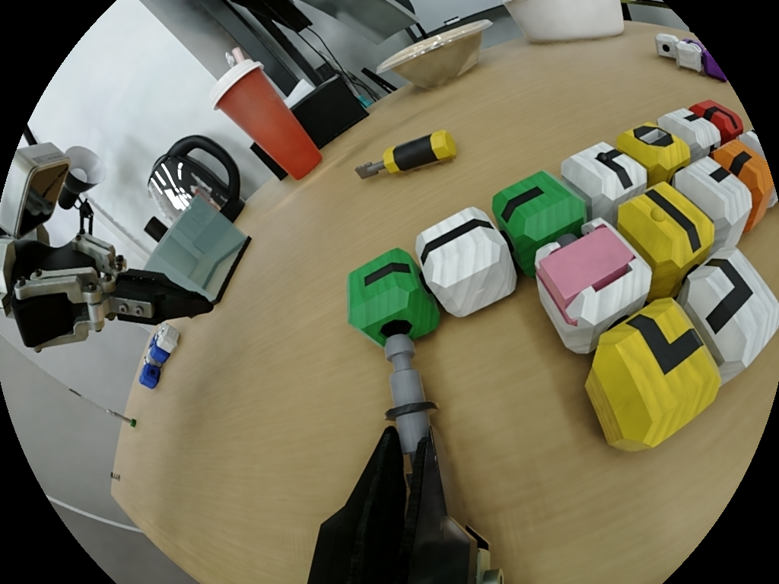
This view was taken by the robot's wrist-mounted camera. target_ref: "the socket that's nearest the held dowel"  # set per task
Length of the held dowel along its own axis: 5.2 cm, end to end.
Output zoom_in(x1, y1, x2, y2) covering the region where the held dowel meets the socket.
zoom_in(330, 300, 490, 460)
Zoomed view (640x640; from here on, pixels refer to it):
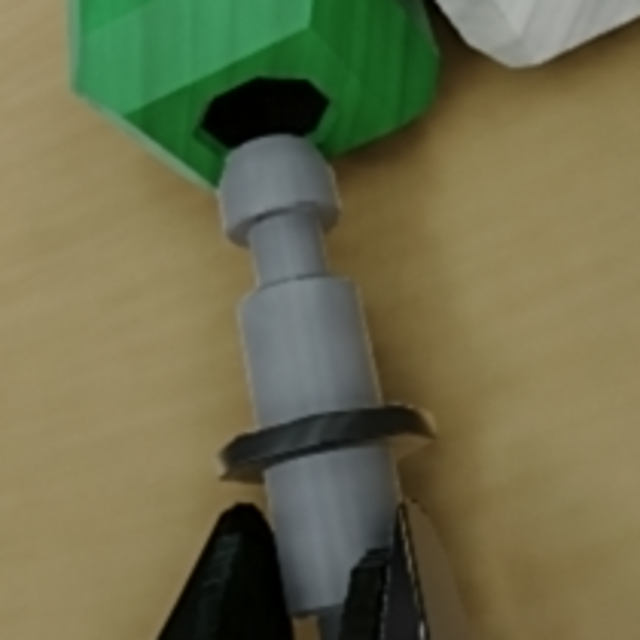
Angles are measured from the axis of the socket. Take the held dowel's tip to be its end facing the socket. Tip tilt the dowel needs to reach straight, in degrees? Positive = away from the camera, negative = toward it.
+7°
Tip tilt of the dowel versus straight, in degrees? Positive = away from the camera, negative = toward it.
-7°
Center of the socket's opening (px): (265, 119)
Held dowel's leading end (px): (269, 153)
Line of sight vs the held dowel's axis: 65 degrees
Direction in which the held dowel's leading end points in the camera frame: [-0.15, -0.81, 0.57]
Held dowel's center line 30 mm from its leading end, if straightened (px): (332, 488)
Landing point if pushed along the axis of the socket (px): (264, 121)
